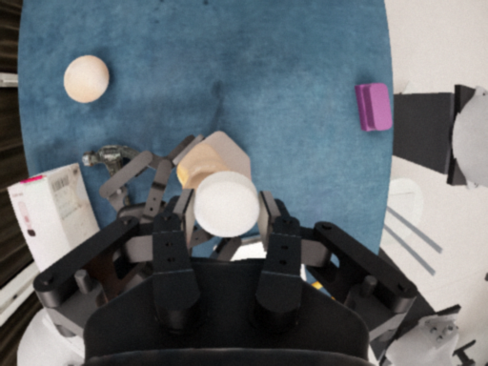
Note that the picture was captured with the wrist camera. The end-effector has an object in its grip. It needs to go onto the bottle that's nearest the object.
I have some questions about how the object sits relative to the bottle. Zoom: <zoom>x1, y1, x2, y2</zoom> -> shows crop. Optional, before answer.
<zoom>160, 140, 320, 300</zoom>
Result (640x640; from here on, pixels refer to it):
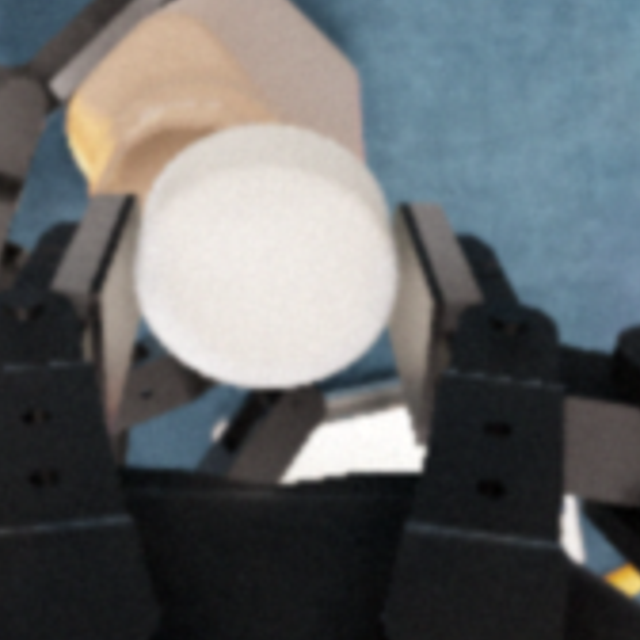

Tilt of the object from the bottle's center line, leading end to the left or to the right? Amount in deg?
7° left

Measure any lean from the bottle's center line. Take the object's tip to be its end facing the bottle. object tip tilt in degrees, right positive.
-7

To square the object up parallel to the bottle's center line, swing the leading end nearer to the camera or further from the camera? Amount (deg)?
11° further

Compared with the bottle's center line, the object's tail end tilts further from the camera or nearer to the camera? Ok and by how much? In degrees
11° further

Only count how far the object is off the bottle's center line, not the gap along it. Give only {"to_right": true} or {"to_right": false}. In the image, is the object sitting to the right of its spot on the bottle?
{"to_right": true}

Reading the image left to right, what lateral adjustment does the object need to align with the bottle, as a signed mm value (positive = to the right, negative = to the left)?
-13.0 mm
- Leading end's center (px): (267, 235)
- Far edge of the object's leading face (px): (232, 330)
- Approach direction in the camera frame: [0.00, -0.28, 0.96]
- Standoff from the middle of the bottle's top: 8.2 mm
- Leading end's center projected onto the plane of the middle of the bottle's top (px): (270, 219)
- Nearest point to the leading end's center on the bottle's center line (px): (184, 233)
